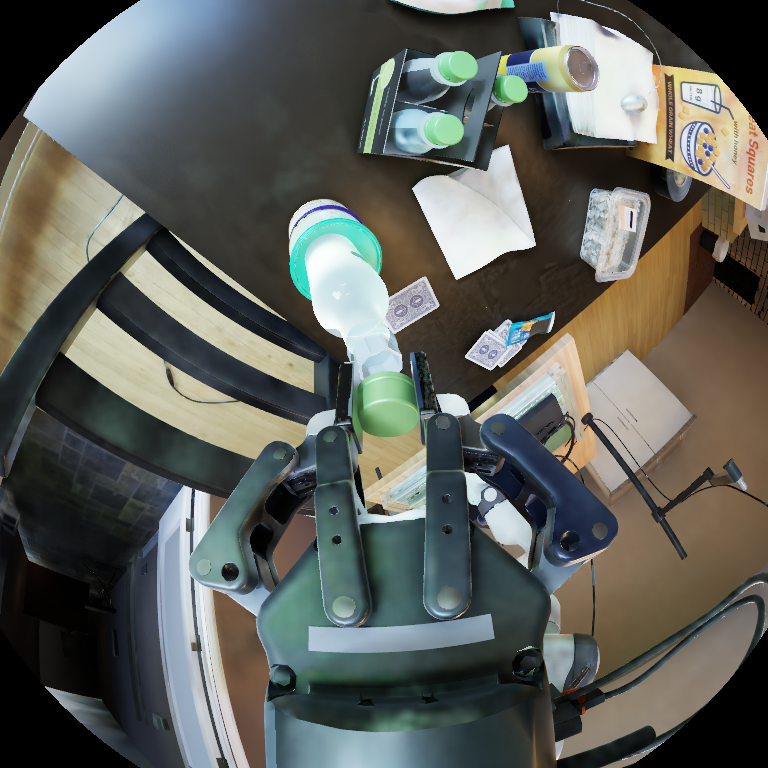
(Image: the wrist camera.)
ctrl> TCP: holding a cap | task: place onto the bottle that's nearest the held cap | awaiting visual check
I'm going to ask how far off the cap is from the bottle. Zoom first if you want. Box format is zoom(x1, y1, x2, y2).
zoom(330, 330, 440, 440)
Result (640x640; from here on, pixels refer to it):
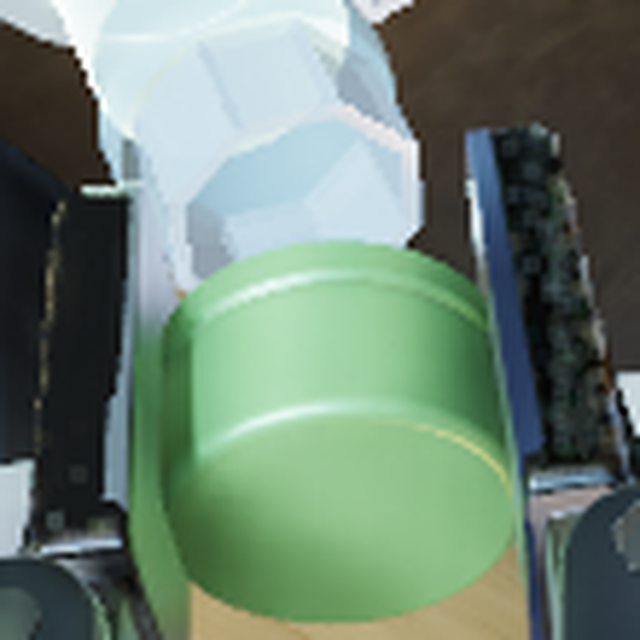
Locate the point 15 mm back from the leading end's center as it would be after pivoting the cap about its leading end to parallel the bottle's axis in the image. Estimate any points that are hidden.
(391, 501)
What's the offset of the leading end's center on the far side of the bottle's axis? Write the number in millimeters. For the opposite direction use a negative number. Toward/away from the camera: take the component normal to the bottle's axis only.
5.4
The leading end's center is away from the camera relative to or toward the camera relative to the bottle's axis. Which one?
Away
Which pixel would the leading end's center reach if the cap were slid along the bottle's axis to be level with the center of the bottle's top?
(290, 272)
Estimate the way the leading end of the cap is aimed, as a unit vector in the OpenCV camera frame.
[-0.04, -0.73, 0.68]
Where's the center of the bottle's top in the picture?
(297, 216)
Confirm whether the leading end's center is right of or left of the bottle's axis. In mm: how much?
Left, 2.4 mm
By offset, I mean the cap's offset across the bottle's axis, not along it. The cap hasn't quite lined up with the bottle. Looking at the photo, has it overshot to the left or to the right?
It has overshot to the left.
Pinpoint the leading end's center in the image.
(330, 363)
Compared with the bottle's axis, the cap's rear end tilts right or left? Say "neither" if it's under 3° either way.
Left
